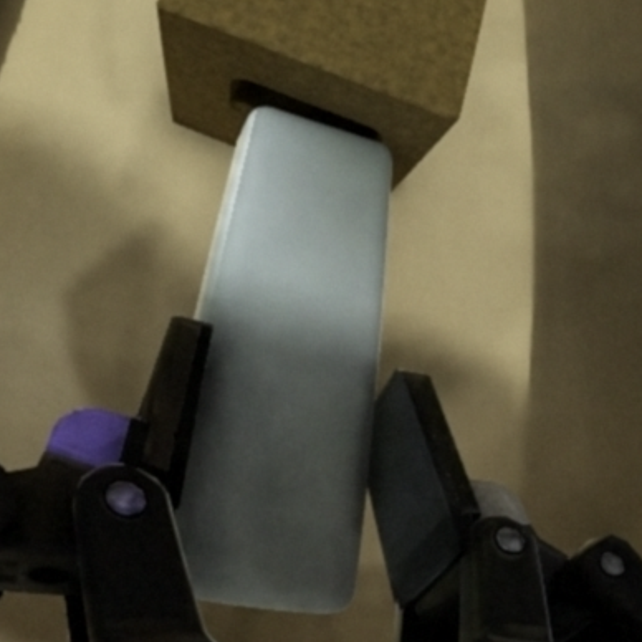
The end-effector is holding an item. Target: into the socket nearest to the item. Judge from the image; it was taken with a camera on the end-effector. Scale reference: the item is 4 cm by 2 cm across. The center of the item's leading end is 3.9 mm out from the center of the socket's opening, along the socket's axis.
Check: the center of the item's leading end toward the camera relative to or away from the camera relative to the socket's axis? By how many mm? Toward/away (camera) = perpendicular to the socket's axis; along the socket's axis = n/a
toward, 1 mm
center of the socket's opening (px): (303, 121)

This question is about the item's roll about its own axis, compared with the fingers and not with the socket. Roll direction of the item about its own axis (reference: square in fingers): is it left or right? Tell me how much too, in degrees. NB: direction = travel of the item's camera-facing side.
0°
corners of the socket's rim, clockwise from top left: (230, 73), (388, 133), (366, 164), (228, 110)
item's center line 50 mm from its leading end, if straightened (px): (249, 314)

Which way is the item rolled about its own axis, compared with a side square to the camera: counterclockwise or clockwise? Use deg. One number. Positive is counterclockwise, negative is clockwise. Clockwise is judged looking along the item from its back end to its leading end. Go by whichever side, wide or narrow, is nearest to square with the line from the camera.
-15

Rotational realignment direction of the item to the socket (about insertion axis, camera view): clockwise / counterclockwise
counterclockwise

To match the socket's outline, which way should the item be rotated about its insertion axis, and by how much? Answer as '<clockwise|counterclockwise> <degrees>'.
counterclockwise 7
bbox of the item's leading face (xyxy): [246, 102, 386, 171]
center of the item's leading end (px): (316, 139)

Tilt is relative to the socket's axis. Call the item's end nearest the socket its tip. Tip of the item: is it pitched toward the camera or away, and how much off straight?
Away, 15°
